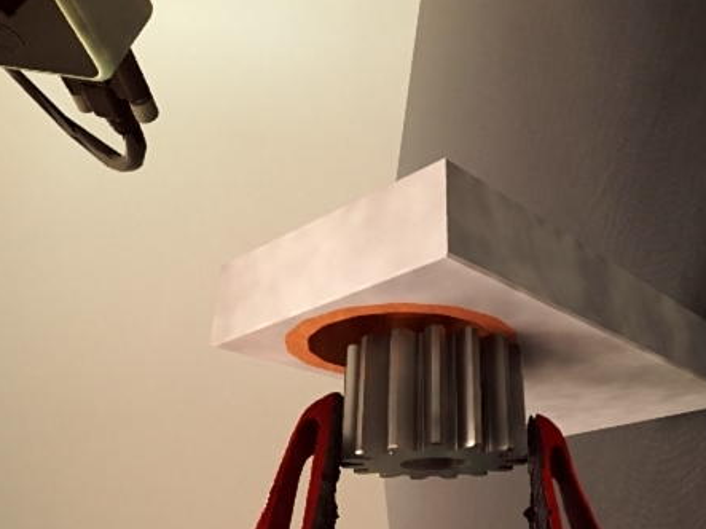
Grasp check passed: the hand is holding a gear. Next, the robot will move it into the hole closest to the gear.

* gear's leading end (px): [434, 354]
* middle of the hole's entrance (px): [402, 345]
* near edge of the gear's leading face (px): [436, 323]
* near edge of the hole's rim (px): [400, 311]
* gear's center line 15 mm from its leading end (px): [434, 417]
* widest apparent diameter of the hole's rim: 188 px
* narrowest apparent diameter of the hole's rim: 61 px
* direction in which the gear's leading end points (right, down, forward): [-0.03, -0.87, 0.50]
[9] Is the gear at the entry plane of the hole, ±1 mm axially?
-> yes
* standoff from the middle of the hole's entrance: 0.2 mm
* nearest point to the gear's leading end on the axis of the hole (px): [402, 347]
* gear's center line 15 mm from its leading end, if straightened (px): [435, 417]
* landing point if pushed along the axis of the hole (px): [434, 353]
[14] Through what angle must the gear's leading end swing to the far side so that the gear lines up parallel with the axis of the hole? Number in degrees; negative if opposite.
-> 0
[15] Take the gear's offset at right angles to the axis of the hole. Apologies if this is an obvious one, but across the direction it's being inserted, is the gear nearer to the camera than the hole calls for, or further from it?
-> further
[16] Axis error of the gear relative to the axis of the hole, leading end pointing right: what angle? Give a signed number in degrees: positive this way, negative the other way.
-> 1
